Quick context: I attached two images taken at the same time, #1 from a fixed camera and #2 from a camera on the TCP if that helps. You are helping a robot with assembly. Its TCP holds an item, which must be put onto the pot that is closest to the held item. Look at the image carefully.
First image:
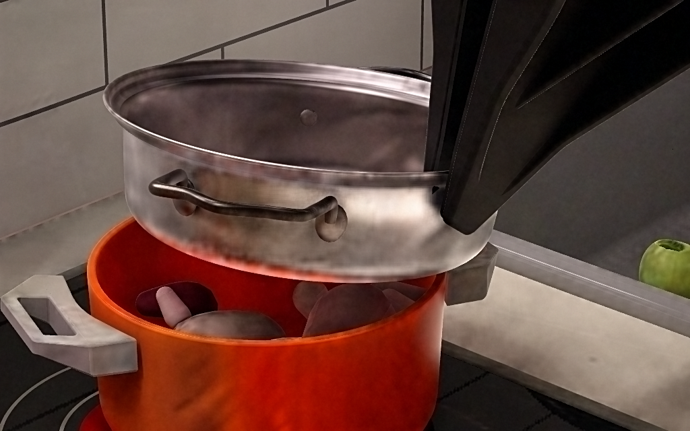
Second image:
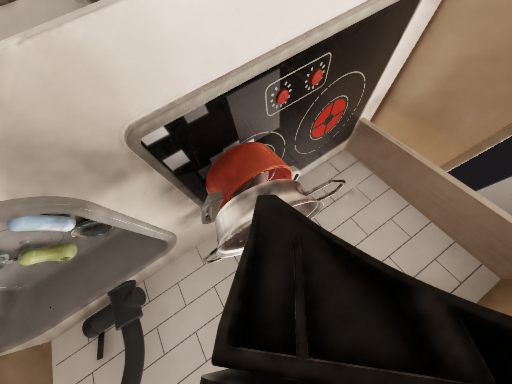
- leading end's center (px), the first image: [305, 230]
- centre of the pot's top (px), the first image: [267, 259]
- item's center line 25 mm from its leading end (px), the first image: [316, 126]
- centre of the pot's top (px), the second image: [259, 198]
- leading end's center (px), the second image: [258, 204]
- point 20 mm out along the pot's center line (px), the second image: [270, 213]
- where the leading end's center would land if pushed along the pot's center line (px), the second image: [253, 198]
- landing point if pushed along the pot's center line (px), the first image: [305, 261]
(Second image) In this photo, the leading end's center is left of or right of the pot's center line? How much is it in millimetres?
left, 4.2 mm
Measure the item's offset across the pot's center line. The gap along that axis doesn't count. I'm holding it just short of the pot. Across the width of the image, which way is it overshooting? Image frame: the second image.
To the left.
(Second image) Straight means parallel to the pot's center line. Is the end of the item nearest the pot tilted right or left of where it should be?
right
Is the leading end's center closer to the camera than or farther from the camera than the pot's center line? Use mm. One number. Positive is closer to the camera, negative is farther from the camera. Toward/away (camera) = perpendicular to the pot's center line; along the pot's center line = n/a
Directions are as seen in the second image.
7.9
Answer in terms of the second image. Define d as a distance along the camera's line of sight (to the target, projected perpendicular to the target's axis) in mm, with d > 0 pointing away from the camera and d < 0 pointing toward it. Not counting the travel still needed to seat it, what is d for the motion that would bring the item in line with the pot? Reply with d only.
7.9
